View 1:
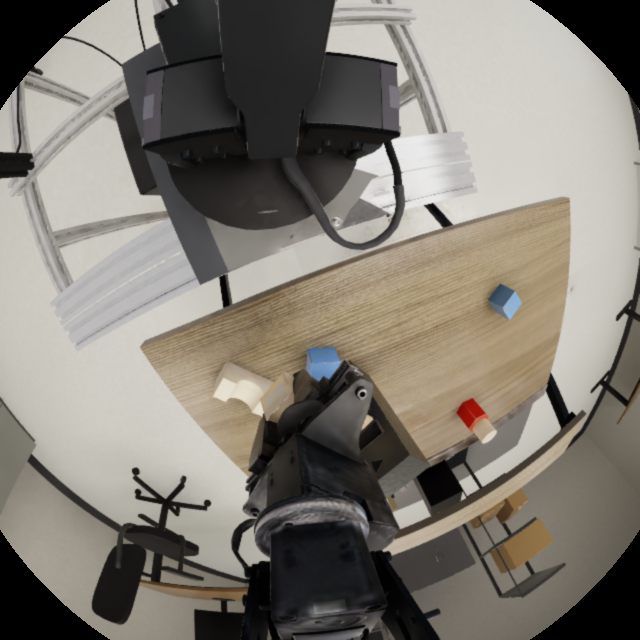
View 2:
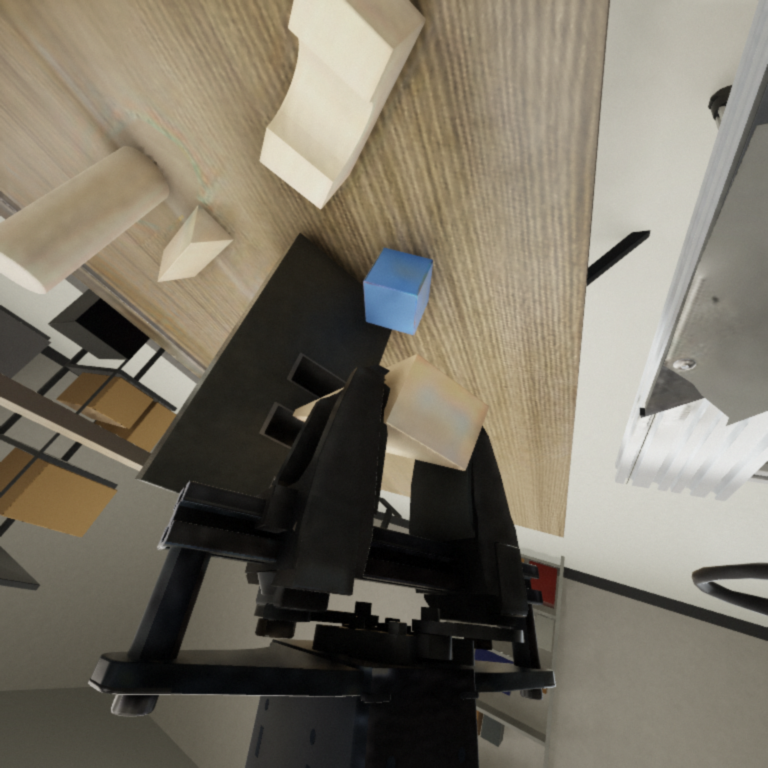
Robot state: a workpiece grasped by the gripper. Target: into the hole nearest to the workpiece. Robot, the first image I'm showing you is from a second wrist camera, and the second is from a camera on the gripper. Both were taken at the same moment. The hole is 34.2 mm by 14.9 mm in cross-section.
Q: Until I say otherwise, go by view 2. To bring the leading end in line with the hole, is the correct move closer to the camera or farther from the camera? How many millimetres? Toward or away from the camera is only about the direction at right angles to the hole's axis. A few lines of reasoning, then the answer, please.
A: View 2: leading end at [319, 426], hole at [302, 435]
View 1: leading end at [361, 429], hole at [364, 439]
Let g be the gap along the axis, d the offset away from view 2's camera, and s the offset downward in view 2
s ≈ -2.6 mm
In view 2 it looks 8.8 mm out along the axis: 0.43 g + 0.9 d + 0.02 s = 8.8
In view 1 it looks 6.1 mm out along the axis: 0.68 g + 0.12 d - 0.72 s = 6.1
Solving: g = 4.9 mm, d = 7.5 mm
Answer: 7.5 mm closer

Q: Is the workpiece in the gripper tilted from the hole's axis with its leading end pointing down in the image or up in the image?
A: up

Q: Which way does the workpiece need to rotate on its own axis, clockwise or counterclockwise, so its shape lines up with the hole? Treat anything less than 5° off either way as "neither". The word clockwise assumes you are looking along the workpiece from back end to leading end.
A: neither

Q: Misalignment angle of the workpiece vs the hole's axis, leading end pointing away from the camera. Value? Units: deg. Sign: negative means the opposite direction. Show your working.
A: If it were straight, the workpiece would be seen about 28° from end-on
It's seen about 21° from end-on
Its back end leans 28 - 21 = 7° closer to the camera, so its leading end points farther from the camera
Answer: +7

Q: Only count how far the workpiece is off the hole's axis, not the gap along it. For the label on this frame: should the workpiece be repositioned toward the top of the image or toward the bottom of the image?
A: Bottom
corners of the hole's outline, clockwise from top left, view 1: [347, 445], [375, 421], [382, 432], [352, 457]
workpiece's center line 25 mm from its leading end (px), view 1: [342, 422]
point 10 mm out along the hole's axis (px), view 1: [356, 435]
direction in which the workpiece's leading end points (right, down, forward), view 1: [0.71, 0.48, 0.51]
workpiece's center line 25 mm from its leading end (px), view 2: [340, 424]
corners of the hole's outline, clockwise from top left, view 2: [278, 405], [335, 436], [325, 463], [263, 433]
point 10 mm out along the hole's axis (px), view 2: [311, 433]
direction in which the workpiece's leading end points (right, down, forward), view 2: [-0.52, 0.13, 0.85]
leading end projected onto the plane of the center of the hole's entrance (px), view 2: [314, 427]
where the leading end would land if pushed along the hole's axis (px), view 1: [365, 431]

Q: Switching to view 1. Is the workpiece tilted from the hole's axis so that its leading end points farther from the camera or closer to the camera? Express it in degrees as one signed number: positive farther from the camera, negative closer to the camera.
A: +5

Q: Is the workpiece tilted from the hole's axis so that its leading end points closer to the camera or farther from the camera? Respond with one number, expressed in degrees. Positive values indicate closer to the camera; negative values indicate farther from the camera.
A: -5

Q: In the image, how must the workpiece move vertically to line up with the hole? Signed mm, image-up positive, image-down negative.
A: -6.8 mm
